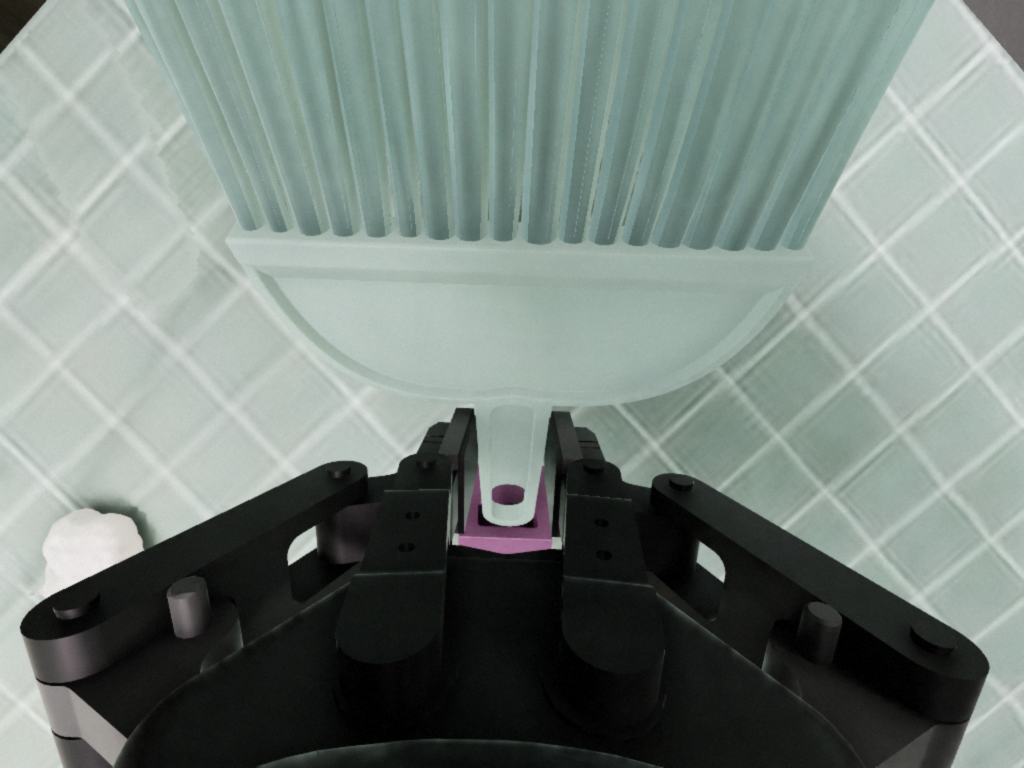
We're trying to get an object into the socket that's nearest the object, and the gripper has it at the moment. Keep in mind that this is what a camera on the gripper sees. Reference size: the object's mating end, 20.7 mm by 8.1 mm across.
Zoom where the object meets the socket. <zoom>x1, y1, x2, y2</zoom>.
<zoom>380, 310, 650, 580</zoom>
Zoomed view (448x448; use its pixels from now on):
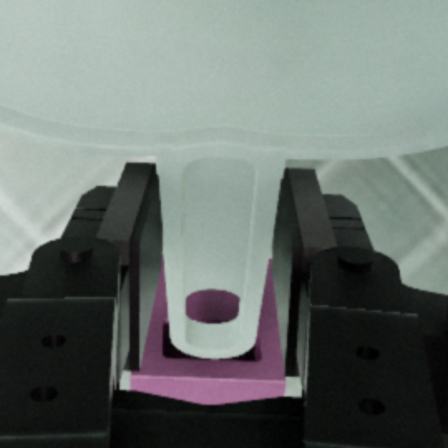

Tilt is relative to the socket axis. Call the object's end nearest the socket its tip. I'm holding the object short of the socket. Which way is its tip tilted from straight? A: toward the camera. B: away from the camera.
B

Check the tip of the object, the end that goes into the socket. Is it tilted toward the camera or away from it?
Away from it

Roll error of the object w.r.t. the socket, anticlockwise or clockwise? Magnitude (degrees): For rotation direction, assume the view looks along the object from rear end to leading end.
1° clockwise

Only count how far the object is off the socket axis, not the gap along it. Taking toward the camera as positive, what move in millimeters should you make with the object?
-3.8 mm

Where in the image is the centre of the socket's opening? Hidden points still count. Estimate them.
(211, 339)

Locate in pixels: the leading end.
(210, 345)

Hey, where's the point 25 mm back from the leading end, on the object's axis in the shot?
(213, 294)

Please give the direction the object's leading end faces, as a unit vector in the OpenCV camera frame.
[-0.03, 0.65, 0.76]

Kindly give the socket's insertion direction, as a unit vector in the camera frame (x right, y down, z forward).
[-0.05, 0.80, 0.60]

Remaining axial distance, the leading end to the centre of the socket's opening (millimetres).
2.4 mm

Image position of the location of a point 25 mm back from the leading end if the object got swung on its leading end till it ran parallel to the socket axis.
(215, 275)

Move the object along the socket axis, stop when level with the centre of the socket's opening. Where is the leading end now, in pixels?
(210, 351)
